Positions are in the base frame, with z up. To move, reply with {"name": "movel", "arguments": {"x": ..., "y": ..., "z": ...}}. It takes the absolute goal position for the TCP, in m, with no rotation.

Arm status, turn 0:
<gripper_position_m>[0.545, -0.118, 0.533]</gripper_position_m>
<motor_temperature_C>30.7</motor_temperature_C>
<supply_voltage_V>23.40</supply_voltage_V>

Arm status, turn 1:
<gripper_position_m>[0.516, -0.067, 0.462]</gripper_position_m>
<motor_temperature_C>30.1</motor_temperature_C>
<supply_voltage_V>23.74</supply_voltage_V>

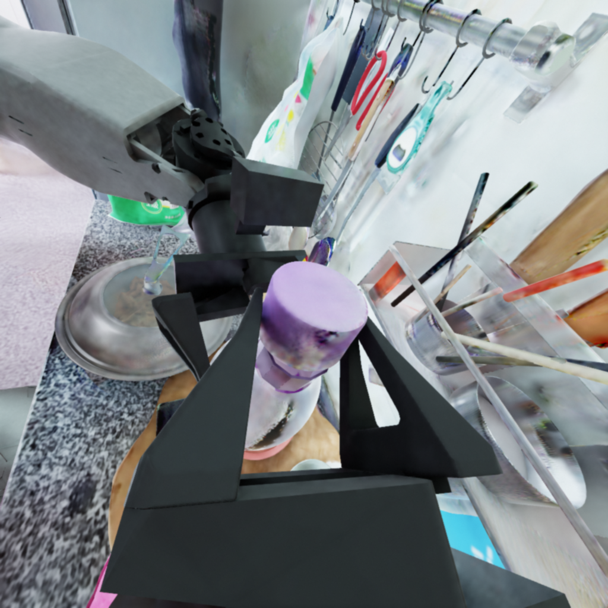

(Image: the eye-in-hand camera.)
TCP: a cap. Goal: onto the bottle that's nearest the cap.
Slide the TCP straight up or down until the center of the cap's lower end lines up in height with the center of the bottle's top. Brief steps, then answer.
Now at [0.516, -0.067, 0.462]
Move by [0.000, 0.000, -0.011]
x: 0.516 + 0.000 = 0.516
y: -0.067 + 0.000 = -0.067
z: 0.462 - 0.011 = 0.451
Answer: {"name": "movel", "arguments": {"x": 0.516, "y": -0.067, "z": 0.451}}

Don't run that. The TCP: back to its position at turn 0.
{"name": "movel", "arguments": {"x": 0.545, "y": -0.118, "z": 0.533}}
